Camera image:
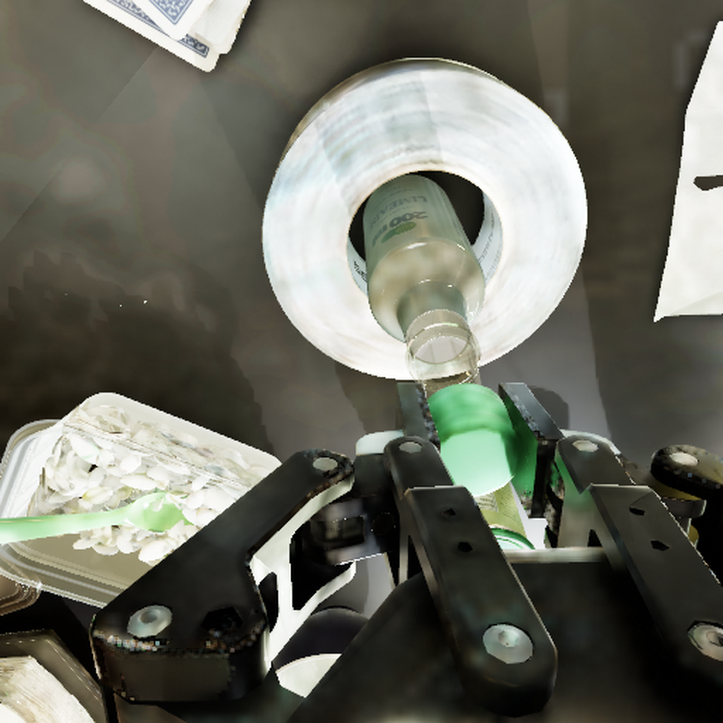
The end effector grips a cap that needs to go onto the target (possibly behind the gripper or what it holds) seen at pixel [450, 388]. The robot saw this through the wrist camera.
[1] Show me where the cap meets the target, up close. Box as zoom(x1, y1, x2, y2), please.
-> zoom(350, 290, 560, 500)
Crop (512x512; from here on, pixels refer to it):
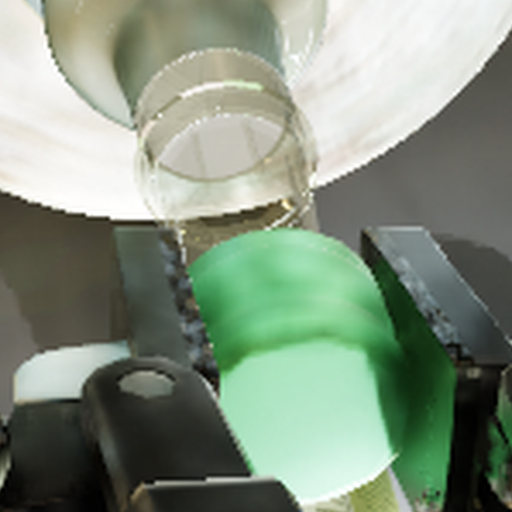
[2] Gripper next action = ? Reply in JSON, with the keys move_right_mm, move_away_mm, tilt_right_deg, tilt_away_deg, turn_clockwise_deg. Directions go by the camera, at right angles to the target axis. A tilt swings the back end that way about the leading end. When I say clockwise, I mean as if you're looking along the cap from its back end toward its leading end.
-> {"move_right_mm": -0.7, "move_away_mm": 3.2, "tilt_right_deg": -1, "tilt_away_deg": 1, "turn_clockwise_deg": 0}
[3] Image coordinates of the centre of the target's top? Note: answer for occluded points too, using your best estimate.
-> (244,240)
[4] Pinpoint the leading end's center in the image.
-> (270,316)
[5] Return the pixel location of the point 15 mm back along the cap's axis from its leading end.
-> (294,402)
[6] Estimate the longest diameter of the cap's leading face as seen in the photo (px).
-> 218 px
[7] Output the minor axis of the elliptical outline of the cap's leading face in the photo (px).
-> 169 px
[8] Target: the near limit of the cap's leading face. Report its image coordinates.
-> (248,230)
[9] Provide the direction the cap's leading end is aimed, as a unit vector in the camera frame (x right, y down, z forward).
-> [-0.03, -0.53, 0.85]
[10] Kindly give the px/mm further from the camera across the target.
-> 6.2
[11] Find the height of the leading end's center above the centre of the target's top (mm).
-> 19.9 mm
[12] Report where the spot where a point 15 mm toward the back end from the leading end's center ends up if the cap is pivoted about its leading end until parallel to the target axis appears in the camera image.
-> (293,403)
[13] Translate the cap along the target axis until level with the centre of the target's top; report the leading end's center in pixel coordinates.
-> (245,219)
